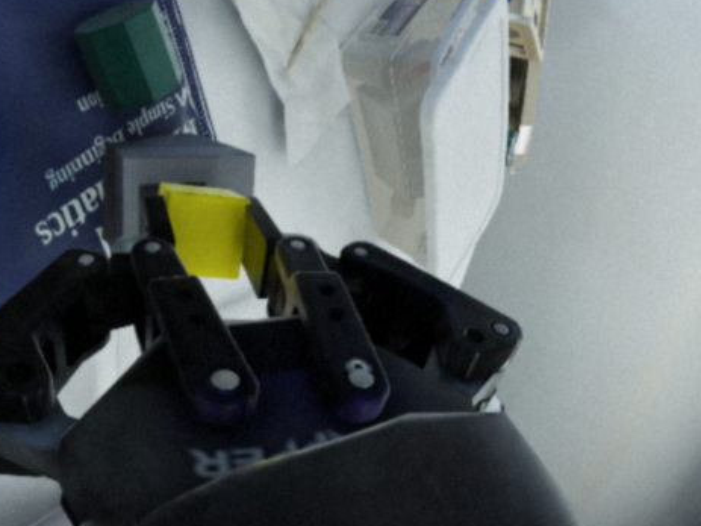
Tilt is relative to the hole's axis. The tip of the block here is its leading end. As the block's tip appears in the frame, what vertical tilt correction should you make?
Tip tilted up
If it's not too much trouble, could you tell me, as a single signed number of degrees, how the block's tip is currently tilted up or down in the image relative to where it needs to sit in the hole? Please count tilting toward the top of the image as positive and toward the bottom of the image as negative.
-6°
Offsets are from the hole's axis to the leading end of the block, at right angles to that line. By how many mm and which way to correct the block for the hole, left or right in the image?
3.6 mm left
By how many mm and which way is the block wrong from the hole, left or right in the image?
3.6 mm right
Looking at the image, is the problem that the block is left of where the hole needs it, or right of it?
It's right of it.
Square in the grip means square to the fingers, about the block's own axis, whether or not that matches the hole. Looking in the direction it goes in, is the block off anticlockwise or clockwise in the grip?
clockwise
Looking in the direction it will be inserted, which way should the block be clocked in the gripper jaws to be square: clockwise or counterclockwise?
Counterclockwise
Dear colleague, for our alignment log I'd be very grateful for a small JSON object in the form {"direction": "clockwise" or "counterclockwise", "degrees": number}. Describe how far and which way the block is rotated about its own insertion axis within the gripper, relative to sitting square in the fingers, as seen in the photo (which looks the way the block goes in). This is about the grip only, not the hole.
{"direction": "clockwise", "degrees": 7}
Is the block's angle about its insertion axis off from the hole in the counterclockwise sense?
No.
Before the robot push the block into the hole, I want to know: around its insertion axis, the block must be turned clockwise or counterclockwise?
Counterclockwise
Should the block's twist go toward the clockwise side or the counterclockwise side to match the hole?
counterclockwise
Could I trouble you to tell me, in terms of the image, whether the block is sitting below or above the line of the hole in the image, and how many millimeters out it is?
Above, 3.2 mm
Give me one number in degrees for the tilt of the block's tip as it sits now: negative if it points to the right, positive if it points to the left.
-5°
